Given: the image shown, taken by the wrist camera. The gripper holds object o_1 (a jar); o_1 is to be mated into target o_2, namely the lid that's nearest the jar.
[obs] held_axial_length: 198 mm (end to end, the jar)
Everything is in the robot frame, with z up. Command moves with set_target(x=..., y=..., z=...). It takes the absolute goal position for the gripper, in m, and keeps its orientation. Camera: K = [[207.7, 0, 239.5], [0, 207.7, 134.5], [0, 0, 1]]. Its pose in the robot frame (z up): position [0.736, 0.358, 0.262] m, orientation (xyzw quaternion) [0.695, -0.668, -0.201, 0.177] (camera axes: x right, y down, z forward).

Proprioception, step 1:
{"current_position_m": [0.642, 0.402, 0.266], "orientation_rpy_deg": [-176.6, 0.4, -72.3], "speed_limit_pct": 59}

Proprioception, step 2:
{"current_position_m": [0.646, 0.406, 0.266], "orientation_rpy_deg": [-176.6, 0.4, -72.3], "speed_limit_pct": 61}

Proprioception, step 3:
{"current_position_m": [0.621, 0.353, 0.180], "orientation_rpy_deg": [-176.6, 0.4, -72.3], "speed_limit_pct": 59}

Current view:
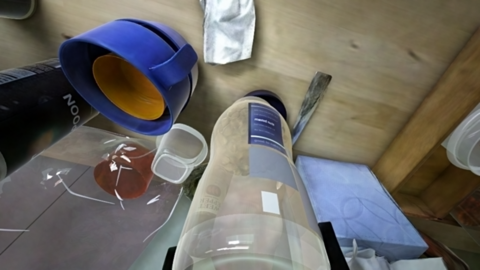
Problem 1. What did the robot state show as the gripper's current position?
[0.621, 0.353, 0.180]
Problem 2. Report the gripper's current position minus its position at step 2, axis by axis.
[-0.025, -0.053, -0.086]
